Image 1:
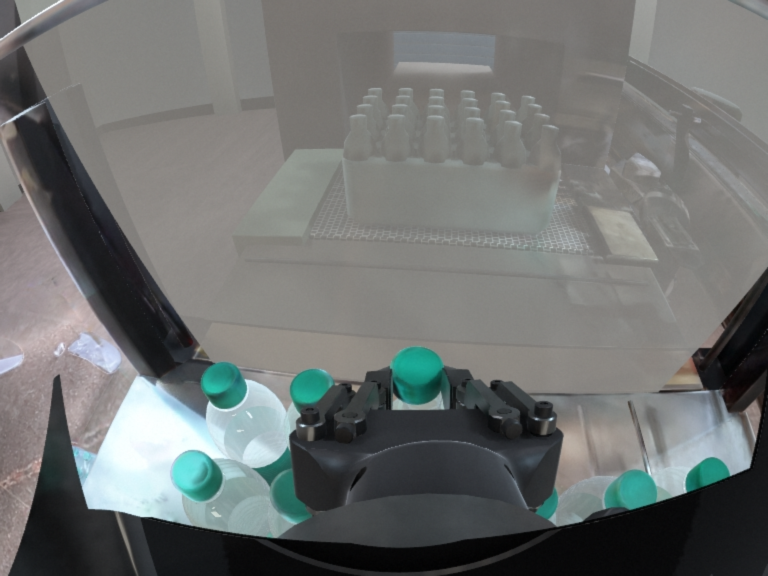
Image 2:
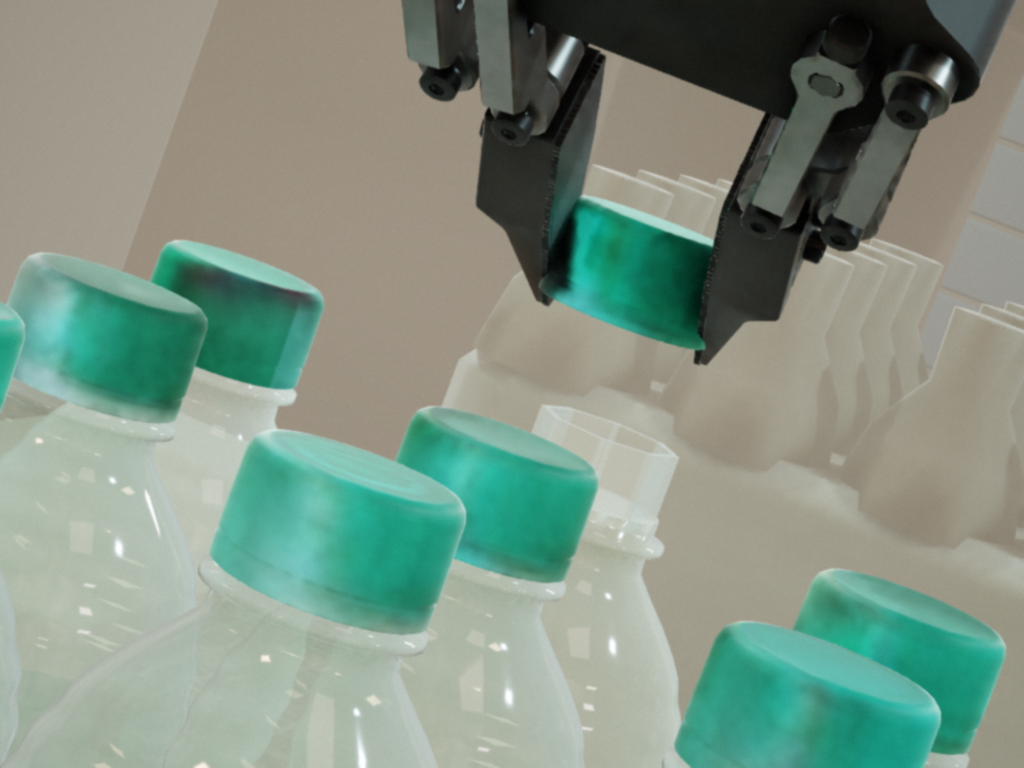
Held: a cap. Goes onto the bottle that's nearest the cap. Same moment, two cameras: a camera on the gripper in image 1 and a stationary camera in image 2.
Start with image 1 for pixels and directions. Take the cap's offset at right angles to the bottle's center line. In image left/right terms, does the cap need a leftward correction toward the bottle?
No
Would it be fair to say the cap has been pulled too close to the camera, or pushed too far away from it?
pulled
